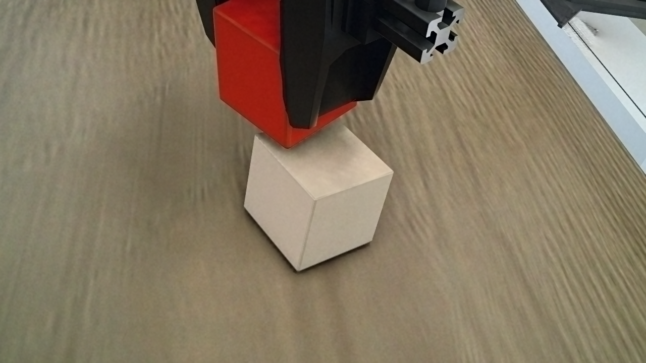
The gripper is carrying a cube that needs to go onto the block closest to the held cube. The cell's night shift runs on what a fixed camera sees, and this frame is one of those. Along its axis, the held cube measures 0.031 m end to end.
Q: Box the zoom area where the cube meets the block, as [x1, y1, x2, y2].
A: [70, 0, 410, 340]
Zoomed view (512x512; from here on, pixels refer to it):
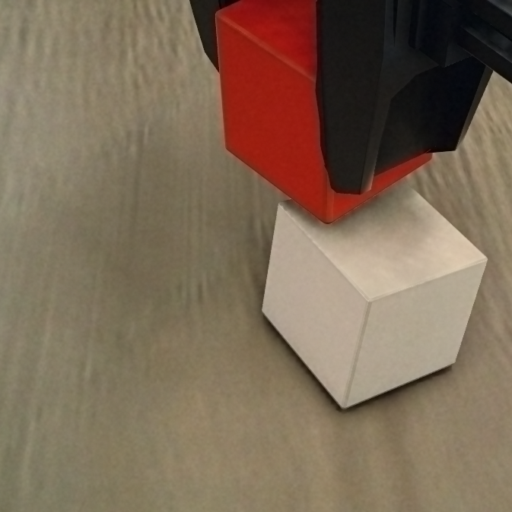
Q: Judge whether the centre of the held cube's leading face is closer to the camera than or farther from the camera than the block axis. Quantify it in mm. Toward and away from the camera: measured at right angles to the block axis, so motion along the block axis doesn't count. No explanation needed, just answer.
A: 12.8 mm farther
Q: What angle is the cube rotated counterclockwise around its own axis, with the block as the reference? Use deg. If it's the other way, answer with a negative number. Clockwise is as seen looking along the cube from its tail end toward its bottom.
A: 10
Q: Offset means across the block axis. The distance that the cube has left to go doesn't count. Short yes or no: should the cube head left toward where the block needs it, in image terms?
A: No
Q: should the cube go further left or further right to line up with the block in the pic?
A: further right
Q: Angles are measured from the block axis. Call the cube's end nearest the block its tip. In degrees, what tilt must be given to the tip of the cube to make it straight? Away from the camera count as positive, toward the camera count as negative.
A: -8°
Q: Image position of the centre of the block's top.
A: (383,229)
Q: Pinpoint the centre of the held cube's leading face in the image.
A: (329,154)
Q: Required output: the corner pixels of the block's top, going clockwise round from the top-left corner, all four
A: (275,199), (394,168), (490,258), (369,300)
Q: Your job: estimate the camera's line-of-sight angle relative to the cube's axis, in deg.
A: 49
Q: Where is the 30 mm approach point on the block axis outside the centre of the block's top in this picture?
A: (418,91)
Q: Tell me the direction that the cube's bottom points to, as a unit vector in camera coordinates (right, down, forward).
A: [-0.05, 0.68, 0.73]
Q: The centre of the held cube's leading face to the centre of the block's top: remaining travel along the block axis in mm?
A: 5.3 mm
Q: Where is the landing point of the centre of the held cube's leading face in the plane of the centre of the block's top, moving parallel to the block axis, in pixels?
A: (324,176)
